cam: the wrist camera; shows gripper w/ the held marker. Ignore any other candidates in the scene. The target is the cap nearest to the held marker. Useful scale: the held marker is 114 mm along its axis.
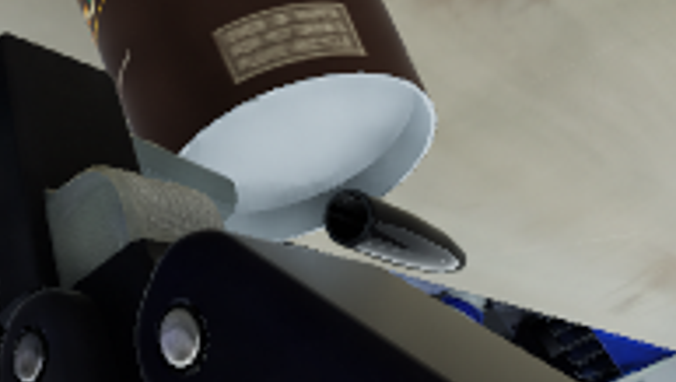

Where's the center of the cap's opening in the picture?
(347, 216)
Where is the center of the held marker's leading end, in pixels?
(218, 200)
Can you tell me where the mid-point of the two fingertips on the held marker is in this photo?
(10, 98)
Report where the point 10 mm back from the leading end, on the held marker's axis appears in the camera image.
(179, 184)
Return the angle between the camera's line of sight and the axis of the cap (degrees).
35
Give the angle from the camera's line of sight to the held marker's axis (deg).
46
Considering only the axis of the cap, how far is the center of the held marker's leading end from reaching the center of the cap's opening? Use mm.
44 mm
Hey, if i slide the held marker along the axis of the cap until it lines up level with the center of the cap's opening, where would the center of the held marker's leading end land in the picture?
(355, 248)
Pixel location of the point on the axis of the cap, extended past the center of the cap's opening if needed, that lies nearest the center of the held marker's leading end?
(213, 164)
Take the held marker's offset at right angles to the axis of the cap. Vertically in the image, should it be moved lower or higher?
Higher
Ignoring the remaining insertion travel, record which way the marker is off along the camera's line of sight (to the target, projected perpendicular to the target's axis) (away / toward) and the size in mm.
Toward, 4 mm
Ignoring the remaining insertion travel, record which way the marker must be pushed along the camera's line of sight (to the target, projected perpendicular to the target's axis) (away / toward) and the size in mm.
Away, 4 mm
